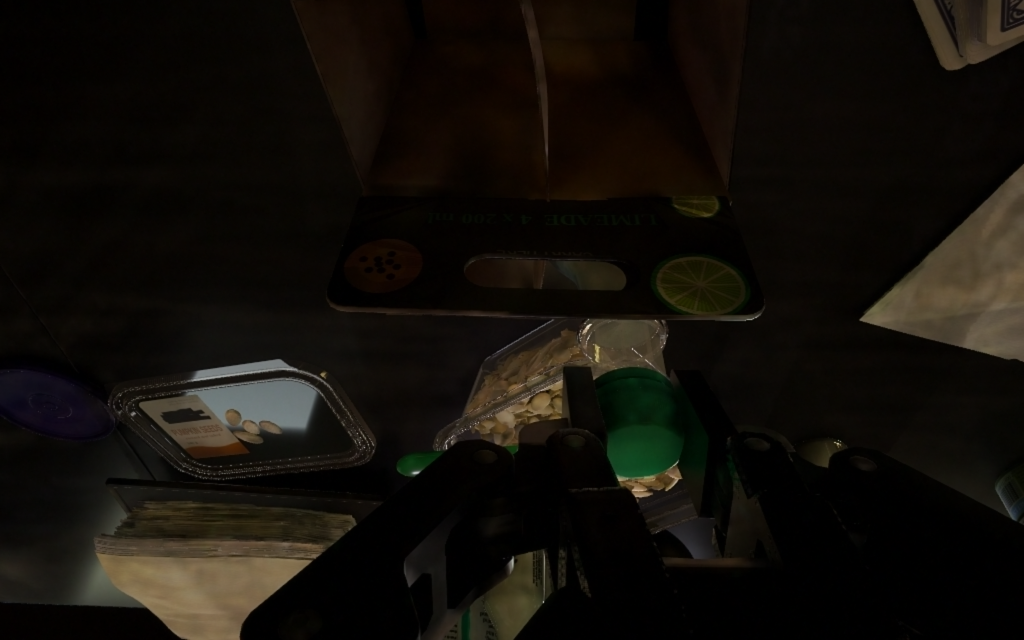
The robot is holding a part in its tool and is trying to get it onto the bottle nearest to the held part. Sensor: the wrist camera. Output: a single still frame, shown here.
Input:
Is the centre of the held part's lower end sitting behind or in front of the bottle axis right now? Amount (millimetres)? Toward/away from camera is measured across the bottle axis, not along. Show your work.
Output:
Leading end at [628, 397], bottle at [627, 380]
Gap along the axis ≈ 4.5 mm
Pushed straight on, it lands at [626, 384]
Its miss has a component of 4.1 px away from the viewer
Scale that way ≈ 2.22 px/mm
Offset = 4.1 / 2.22 = 1.8 mm
Answer: behind, 1.8 mm

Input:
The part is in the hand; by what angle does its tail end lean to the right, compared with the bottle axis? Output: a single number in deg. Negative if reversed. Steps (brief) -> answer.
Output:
Leading end at [628, 397]
10 mm back along its center line: [633, 426]
If it were straight, that would be at [632, 428]
The difference has a component of 0.9 px to the right
At about 3.85 px/mm, that's 0.9 / 3.85 = 0.2 mm
Its tail end leans asin(0.2 / 10) = 1° that way, so its leading end points to the left
Answer: 1

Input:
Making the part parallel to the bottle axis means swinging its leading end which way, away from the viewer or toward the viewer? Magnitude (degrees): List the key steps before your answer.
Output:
If it were straight, the part would be seen about 53° from end-on
It's seen about 50° from end-on
Its tail end leans 53 - 50 = 3° toward the viewer, so its leading end points away from the viewer
Answer: toward, 3 degrees
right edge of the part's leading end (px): [674, 392]
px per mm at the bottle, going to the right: 3.6
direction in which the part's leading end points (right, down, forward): [0.02, -0.67, 0.74]
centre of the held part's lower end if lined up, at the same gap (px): [629, 393]
